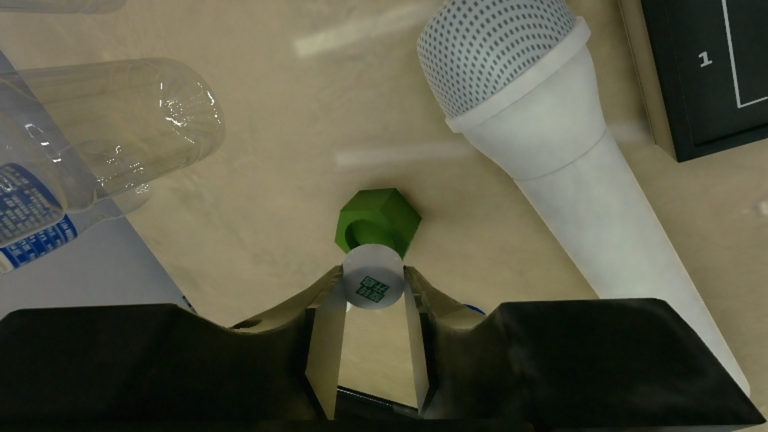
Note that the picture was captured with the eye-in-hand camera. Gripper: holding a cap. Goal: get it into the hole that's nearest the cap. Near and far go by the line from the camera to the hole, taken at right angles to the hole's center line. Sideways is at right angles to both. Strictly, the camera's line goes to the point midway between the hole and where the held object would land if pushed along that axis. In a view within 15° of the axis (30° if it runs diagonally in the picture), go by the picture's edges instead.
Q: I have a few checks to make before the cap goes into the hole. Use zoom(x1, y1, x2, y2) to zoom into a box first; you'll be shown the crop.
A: zoom(320, 160, 490, 330)
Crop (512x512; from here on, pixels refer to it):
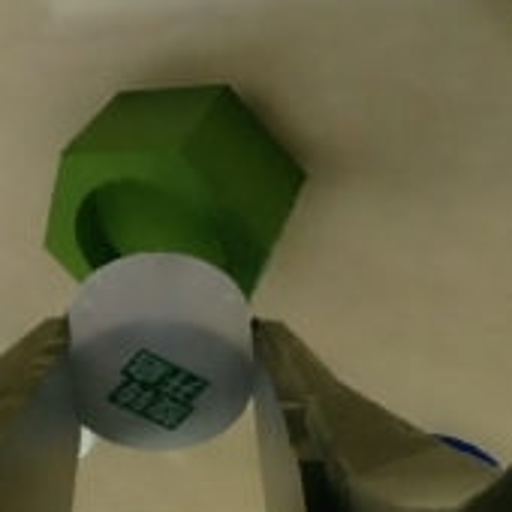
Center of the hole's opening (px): (148, 248)
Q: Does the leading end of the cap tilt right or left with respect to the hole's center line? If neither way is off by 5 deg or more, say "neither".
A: Left
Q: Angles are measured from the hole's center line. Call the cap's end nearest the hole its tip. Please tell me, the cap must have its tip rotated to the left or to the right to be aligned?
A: To the right.
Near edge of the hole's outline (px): (180, 195)
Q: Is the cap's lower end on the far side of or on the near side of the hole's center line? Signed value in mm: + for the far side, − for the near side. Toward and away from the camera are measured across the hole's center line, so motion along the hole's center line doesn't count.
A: -8.1
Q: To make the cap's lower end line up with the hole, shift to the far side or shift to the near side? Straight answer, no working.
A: Far side
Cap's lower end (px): (158, 321)
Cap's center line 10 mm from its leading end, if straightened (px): (133, 362)
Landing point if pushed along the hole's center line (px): (203, 247)
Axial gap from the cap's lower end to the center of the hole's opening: 21.1 mm
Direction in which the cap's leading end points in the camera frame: [-0.02, -0.55, 0.84]
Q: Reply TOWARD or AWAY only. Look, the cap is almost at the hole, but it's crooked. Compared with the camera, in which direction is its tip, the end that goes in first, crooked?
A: AWAY
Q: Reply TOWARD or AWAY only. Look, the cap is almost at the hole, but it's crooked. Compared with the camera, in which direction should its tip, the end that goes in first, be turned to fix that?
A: TOWARD
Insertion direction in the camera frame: [0.36, -0.52, 0.78]
